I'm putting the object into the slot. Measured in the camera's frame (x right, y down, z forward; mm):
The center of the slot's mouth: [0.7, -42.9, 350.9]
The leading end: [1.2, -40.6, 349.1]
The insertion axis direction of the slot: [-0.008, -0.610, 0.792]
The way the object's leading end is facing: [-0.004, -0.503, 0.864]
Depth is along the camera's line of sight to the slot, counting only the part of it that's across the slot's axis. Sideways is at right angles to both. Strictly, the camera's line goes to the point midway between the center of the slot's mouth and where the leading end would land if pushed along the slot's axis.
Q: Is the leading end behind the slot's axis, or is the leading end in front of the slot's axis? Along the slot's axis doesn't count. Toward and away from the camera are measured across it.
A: behind
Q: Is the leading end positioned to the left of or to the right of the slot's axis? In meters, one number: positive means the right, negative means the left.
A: +0.0005
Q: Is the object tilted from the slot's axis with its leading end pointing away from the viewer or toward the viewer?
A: away
